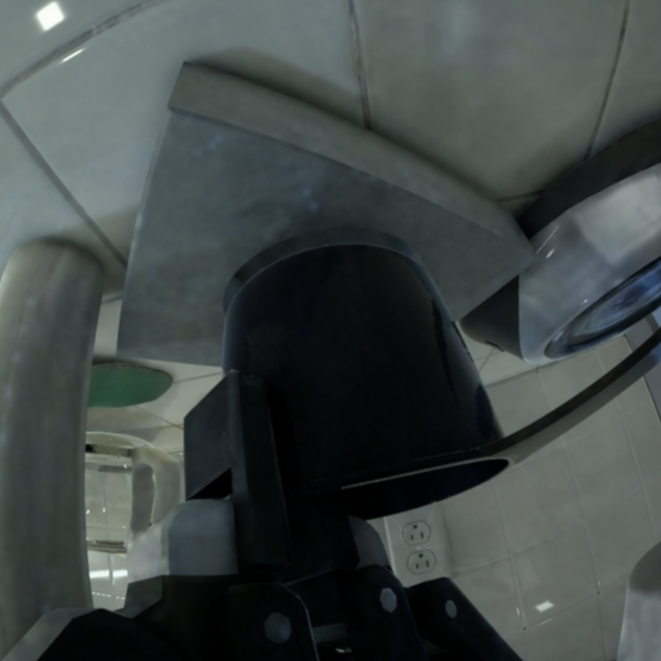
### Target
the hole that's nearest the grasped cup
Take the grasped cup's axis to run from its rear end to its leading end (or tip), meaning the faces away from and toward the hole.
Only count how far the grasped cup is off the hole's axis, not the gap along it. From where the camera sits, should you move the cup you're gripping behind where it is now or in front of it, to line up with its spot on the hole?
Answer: Behind
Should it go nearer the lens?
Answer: No
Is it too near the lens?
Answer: Yes
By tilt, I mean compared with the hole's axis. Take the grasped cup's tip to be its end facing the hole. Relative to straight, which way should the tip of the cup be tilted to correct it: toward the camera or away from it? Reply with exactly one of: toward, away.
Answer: toward
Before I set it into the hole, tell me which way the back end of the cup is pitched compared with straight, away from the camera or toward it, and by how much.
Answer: Toward the camera by 8°
